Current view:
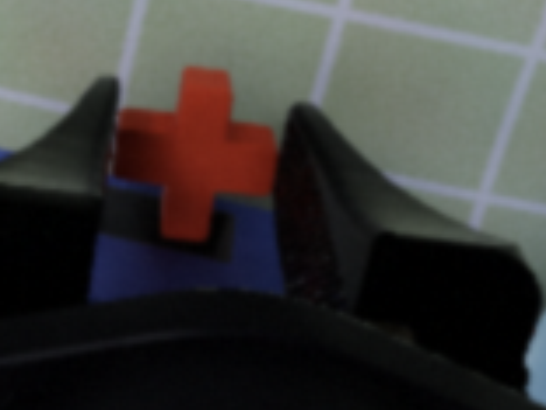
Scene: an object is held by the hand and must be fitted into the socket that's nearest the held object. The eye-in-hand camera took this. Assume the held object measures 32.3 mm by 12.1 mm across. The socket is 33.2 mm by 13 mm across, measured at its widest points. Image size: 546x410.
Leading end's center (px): [182, 226]
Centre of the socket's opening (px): [150, 219]
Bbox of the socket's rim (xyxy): [68, 180, 228, 260]
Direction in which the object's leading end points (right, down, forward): [-0.15, 0.95, 0.28]
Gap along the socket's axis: 5 mm
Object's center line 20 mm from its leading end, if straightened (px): [204, 158]
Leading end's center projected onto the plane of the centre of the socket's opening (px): [178, 241]

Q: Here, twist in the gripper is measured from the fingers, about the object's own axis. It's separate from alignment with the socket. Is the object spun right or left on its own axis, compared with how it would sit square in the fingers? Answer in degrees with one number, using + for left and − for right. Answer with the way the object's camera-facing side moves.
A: 0.5

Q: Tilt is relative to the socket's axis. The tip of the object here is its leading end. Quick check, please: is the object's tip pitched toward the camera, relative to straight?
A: Yes

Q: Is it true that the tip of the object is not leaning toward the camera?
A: No

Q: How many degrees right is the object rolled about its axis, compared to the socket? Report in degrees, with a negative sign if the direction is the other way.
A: 3.2

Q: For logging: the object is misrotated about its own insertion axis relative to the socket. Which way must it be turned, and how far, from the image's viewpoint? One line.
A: clockwise 3.2 degrees

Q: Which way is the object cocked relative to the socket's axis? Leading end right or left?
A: Right

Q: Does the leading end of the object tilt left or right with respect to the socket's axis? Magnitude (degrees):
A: 6.5° right

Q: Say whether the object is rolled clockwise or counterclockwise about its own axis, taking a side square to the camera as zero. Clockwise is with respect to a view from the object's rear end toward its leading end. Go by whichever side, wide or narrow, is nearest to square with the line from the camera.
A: Counterclockwise

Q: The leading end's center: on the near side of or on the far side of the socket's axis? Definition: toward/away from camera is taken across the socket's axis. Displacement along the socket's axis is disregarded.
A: Near side

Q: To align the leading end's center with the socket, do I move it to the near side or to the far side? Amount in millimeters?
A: 4 mm to the far side
